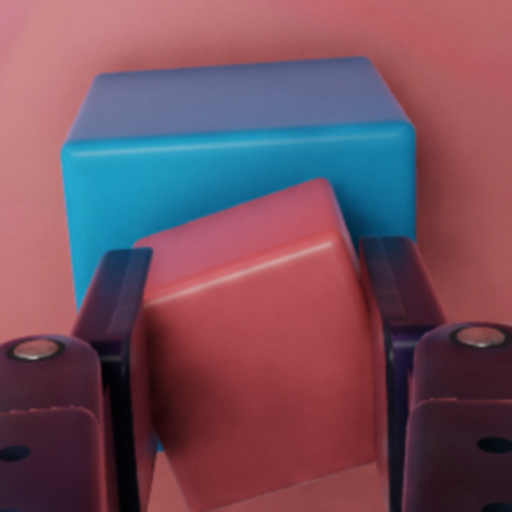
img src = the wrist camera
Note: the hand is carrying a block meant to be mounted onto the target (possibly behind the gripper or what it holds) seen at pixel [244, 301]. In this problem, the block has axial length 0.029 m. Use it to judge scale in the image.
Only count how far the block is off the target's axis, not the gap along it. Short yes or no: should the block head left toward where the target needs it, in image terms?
Yes
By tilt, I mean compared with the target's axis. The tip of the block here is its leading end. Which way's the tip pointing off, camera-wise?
Away from the camera.
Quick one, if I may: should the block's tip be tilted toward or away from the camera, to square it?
Toward
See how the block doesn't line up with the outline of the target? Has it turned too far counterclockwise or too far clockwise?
counterclockwise
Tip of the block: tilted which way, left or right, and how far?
2° to the right
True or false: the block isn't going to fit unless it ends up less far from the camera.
False
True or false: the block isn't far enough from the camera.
True
